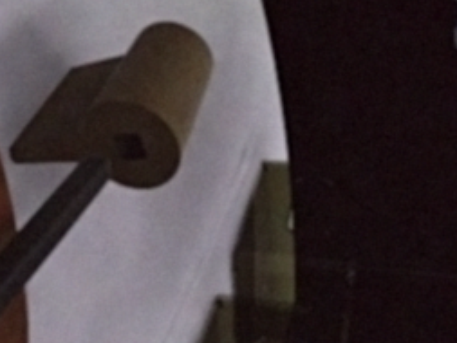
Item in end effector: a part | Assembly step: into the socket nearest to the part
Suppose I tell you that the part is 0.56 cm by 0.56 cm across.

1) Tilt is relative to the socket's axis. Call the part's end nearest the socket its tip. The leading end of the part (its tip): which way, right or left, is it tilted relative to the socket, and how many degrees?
Right, 6°
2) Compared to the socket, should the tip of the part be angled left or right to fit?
Left.
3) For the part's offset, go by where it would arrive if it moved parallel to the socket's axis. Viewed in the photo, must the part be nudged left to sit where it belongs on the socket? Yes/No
No
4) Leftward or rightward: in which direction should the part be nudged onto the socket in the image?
Rightward
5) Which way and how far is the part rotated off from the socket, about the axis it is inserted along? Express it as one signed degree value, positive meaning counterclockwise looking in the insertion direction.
-12°
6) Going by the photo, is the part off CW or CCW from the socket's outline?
It's off 12° CW.
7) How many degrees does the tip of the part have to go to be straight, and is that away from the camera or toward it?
4°, toward the camera
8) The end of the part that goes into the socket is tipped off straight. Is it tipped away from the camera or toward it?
away
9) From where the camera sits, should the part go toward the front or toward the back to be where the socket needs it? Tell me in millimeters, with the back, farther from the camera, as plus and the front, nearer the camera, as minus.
-3 mm
